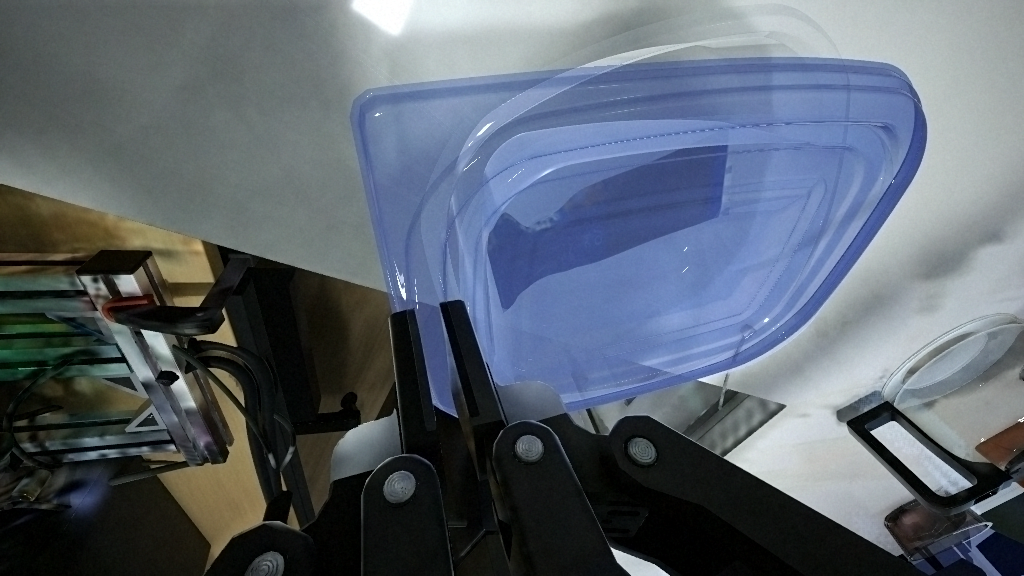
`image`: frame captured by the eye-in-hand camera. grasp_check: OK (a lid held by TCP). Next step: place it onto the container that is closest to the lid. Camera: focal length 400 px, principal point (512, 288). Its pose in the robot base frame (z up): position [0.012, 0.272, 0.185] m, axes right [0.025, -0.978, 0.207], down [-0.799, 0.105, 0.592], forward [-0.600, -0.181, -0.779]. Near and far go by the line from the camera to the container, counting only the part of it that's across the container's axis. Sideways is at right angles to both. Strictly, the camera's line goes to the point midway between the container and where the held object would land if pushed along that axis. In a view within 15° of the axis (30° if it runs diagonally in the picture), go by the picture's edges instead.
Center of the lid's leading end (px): (658, 276)
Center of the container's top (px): (675, 290)
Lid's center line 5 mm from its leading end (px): (667, 286)
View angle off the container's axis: 50.3 degrees
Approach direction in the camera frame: [-0.21, -0.59, 0.78]
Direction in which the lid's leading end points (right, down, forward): [-0.28, -0.63, 0.72]
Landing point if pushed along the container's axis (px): (644, 260)
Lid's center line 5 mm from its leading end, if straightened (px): (666, 285)
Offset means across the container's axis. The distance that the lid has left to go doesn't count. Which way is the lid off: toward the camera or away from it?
Toward the camera, 21.7 mm.
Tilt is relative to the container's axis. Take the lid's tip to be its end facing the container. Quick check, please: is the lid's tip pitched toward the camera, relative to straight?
Yes
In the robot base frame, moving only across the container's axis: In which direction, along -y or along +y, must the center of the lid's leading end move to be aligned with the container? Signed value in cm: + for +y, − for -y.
-1.60
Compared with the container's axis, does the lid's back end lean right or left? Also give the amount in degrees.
Right, 0.7 degrees
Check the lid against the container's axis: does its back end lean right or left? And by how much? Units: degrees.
Right, 0.7 degrees
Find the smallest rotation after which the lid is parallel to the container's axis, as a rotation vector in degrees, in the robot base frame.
[-5, 4, 0]
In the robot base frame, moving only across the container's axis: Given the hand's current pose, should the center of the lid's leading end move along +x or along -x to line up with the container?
-x
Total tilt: 6.0 degrees
